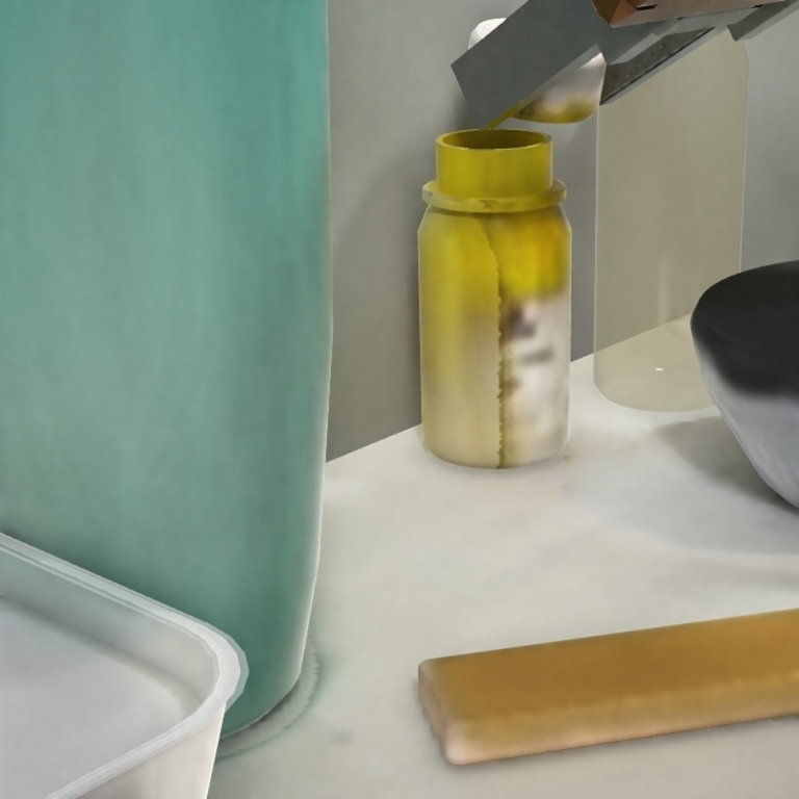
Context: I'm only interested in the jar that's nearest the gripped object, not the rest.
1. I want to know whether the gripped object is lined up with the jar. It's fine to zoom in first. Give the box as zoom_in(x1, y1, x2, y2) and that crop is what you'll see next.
zoom_in(420, 0, 770, 350)
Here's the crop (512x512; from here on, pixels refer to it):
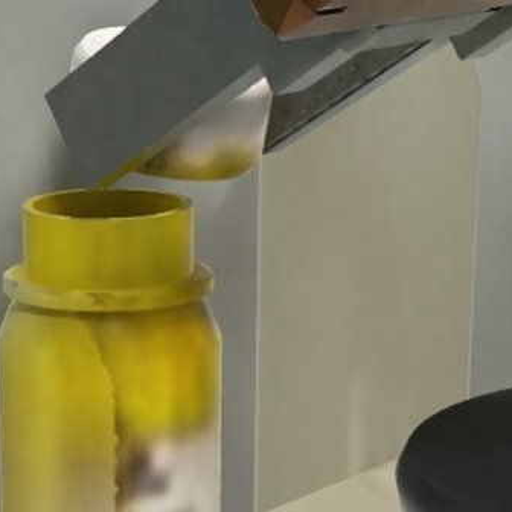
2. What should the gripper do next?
Swing the gripped object's upper end 10.6 degrees left and 9.1 degrees away from the camera, pivoting on its lower end. Shift the gripped object 8 mm left and 9 mm towards the camera. Then slide it straight on.
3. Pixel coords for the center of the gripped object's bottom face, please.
(158, 145)
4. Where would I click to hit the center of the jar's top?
(107, 203)
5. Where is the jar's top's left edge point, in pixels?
(22, 204)
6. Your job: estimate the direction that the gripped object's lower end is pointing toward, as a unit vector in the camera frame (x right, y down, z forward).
[-0.15, 0.86, 0.49]
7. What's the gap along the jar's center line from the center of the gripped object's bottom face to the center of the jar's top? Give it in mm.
7 mm
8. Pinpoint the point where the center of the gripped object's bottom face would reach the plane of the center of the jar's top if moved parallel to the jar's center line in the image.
(158, 192)
